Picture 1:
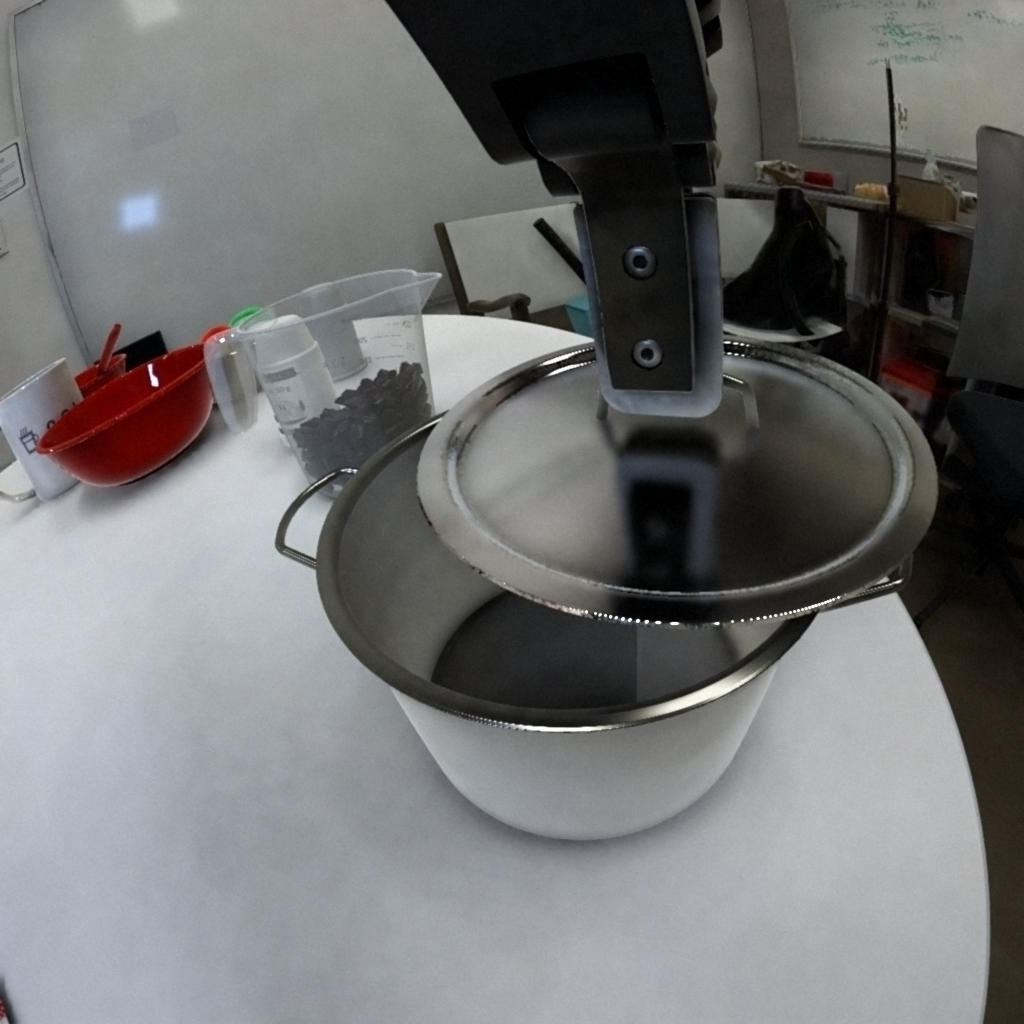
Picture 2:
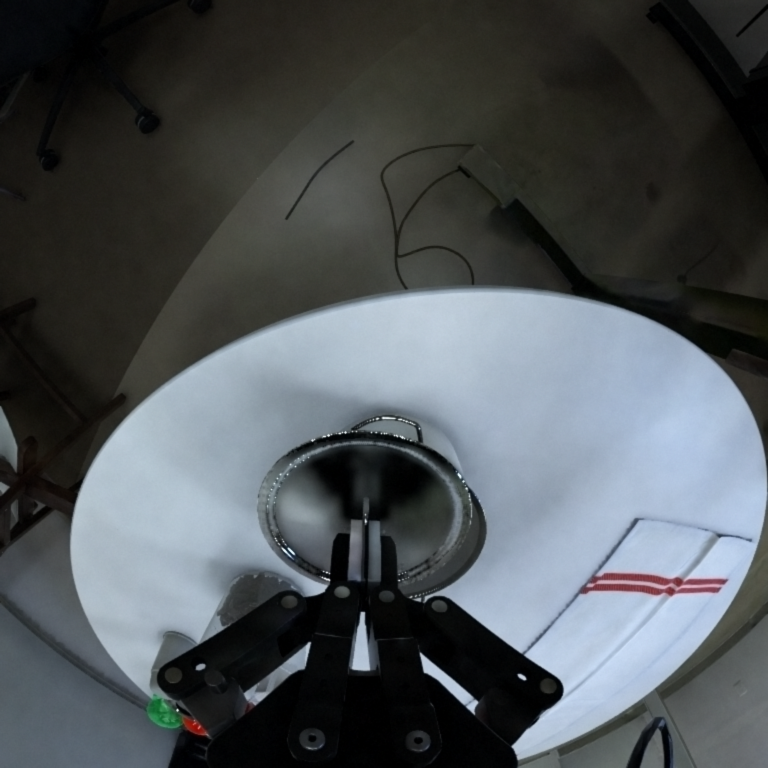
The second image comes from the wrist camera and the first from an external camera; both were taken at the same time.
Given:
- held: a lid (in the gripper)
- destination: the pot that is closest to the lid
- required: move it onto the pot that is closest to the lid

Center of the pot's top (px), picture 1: [571, 485]
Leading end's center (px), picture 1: [676, 431]
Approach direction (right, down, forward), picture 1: [0.14, 0.78, 0.61]
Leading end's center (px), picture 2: [363, 520]
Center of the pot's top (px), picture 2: [392, 542]
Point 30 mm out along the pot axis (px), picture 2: [395, 586]
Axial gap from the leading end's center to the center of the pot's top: 4.7 mm
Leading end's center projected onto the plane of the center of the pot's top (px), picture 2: [364, 514]
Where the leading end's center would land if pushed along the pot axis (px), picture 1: [675, 451]
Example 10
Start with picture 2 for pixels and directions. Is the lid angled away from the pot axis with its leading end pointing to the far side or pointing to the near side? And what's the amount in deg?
Near side, 3 degrees
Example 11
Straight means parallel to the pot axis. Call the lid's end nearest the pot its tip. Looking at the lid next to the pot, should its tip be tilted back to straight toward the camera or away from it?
Its tip should be tilted back away from the camera.
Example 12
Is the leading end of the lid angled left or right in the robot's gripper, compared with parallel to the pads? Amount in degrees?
Can't tell exactly from this view: somewhere between 15 degrees left and 21 degrees right. A closer look or another angle would help.
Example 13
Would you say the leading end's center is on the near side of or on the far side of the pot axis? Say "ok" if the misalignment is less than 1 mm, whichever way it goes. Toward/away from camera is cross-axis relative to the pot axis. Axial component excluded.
Near side
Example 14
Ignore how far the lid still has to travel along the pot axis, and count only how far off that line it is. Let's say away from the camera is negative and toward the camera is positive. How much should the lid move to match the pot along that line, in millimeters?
-18.5 mm
